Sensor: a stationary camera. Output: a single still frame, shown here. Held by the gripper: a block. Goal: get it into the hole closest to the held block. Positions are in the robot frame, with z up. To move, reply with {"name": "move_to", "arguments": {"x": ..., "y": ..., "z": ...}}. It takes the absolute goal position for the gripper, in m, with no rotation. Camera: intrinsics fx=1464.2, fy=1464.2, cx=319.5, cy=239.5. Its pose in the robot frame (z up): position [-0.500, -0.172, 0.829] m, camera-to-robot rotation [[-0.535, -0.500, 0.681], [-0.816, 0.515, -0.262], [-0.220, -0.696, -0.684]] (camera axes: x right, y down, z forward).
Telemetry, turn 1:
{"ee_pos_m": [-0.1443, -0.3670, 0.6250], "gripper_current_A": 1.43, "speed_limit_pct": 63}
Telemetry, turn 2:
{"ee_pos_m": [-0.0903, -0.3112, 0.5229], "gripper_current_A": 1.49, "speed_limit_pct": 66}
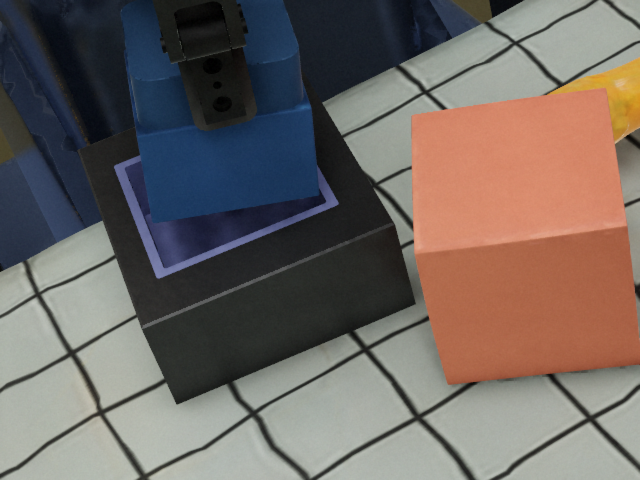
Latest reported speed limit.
66%
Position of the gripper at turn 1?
[-0.1443, -0.3670, 0.6250]
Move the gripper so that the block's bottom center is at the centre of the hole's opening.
{"name": "move_to", "arguments": {"x": -0.0884, "y": -0.3074, "z": 0.5133}}
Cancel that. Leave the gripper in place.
{"name": "move_to", "arguments": {"x": -0.0903, "y": -0.3112, "z": 0.5229}}
